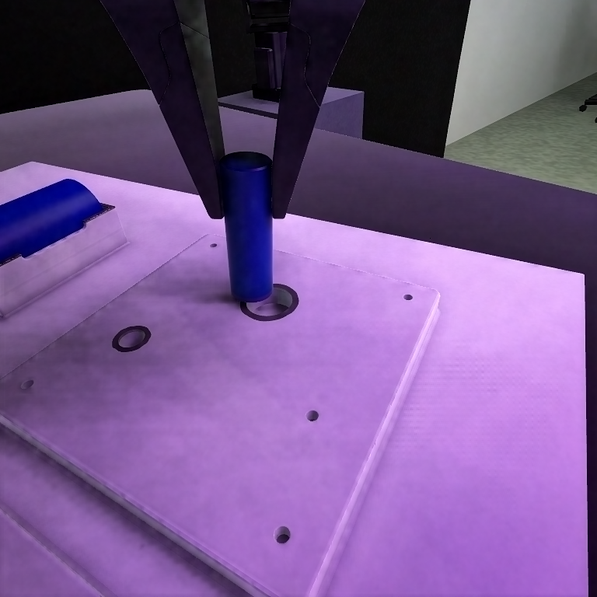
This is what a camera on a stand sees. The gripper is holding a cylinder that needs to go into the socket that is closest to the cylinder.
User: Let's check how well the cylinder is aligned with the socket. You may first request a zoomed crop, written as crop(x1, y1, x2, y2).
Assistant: crop(100, 130, 330, 360)
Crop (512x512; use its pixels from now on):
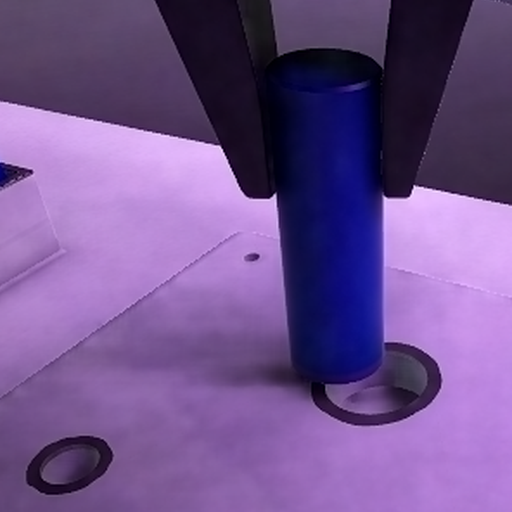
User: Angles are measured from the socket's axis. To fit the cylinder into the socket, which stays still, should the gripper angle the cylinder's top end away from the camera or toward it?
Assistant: Angle the top end 2 degrees away from the camera.
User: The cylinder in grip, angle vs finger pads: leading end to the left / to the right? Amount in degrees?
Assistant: 1 deg left
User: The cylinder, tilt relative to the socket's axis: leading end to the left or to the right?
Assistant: left
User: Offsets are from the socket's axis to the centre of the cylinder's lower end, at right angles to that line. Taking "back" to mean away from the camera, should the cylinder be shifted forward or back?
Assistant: forward
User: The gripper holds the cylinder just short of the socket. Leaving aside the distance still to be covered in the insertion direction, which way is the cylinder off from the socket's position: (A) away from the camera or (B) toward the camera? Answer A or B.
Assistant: A
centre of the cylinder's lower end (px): x=337, y=357
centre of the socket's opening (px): x=376, y=380
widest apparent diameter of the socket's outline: 103 px
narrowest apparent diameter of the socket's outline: 63 px
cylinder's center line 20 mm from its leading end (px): x=333, y=255
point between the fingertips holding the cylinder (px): x=340, y=189
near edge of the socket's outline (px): x=381, y=413
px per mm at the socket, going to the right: 6.0
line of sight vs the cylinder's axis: 52 deg
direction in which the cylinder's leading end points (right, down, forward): [-0.04, 0.78, 0.63]
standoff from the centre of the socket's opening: 2 mm
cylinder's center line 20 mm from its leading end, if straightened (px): x=321, y=254
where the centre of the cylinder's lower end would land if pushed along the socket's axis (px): x=338, y=366
